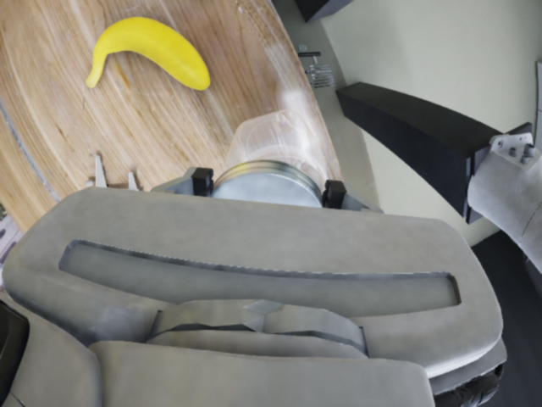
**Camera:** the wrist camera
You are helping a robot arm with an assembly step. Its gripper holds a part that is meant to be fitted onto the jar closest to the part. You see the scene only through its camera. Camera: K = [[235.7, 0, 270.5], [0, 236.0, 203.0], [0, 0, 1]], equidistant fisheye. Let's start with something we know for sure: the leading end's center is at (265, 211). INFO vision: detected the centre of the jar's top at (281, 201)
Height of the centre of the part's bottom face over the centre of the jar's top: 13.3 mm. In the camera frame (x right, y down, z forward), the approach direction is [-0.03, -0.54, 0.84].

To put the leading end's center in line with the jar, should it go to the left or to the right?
Right

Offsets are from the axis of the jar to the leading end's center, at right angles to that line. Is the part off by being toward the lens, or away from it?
Toward the lens, 1.5 mm.

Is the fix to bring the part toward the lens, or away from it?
Away from the lens, 1.5 mm.

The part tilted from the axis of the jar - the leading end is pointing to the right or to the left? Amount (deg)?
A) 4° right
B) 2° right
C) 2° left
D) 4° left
A

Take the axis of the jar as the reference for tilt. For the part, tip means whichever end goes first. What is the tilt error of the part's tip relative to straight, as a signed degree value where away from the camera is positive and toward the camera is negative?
-5°

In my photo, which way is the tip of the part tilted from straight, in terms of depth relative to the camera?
Toward the camera

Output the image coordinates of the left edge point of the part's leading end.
(210, 211)

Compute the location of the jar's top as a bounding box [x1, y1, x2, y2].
[231, 155, 330, 238]

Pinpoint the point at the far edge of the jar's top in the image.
(283, 239)

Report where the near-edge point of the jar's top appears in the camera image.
(279, 154)

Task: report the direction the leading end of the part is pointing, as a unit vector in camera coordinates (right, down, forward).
[0.04, -0.62, 0.79]

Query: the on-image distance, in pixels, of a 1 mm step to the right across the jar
1.3

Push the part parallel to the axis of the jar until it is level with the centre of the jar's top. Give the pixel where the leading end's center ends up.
(265, 201)
